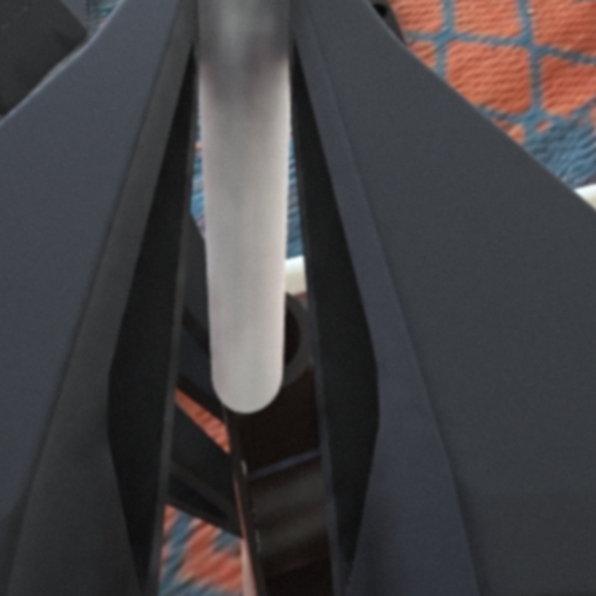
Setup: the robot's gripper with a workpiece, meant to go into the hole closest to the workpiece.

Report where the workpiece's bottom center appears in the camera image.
[247, 372]

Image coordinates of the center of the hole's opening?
[267, 335]

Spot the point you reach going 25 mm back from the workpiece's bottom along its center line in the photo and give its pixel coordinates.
[246, 296]

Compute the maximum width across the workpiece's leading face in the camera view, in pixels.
78 px

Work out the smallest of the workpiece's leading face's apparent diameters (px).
69 px

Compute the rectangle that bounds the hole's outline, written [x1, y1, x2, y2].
[234, 301, 300, 372]

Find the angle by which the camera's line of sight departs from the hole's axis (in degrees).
25.8 degrees

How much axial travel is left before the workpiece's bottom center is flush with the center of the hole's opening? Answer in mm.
6 mm

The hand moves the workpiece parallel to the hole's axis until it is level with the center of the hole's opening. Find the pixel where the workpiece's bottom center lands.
[247, 388]

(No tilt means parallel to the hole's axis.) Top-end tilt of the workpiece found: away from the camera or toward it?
The top end is tilted 1.6° away from the camera.

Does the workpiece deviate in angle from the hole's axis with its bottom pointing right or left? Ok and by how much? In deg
Left, 0.3 degrees

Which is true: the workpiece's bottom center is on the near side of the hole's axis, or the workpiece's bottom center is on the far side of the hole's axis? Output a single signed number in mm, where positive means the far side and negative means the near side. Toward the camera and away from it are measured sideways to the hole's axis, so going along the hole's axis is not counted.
-9

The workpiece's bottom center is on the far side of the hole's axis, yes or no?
No

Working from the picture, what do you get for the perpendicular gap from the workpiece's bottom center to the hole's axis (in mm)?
10 mm
